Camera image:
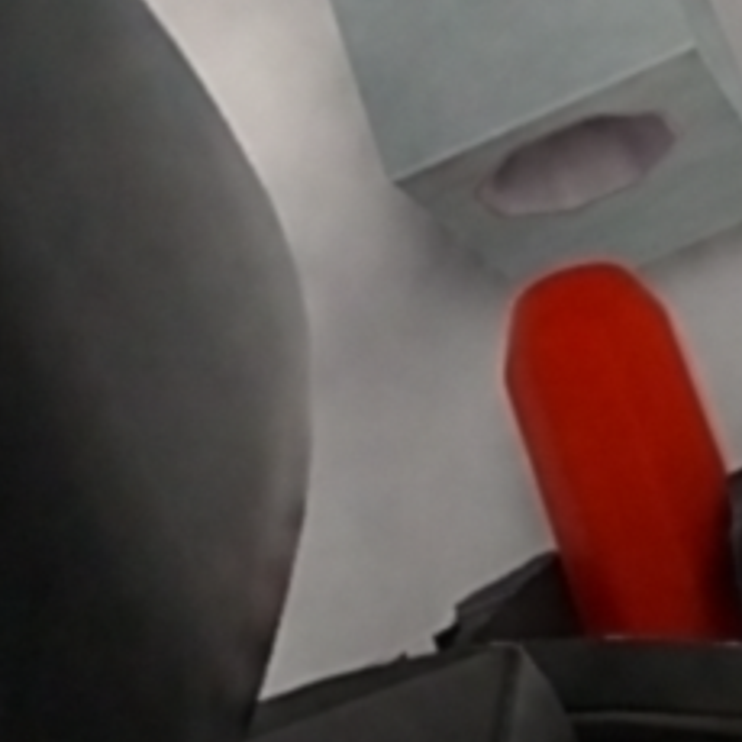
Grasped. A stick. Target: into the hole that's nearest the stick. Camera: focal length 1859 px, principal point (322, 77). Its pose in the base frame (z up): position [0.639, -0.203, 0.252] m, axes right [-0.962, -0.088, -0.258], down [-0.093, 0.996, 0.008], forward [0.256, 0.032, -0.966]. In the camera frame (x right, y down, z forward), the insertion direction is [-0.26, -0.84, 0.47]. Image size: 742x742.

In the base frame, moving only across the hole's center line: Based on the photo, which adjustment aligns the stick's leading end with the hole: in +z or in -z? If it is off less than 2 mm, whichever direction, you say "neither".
neither

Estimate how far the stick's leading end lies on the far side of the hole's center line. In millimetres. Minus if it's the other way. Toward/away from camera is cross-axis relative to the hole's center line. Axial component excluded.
1.1
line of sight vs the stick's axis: 68 deg
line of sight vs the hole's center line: 67 deg
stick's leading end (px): (569, 290)

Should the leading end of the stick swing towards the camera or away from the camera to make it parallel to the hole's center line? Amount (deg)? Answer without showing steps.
towards, 3 deg
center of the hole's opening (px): (579, 166)

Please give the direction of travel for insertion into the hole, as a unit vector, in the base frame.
[0.45, -0.80, -0.39]
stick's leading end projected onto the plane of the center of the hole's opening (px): (532, 187)

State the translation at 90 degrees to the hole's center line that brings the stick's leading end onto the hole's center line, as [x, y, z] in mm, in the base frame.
[-4.8, -2.8, 0.2]
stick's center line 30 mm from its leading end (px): (667, 567)
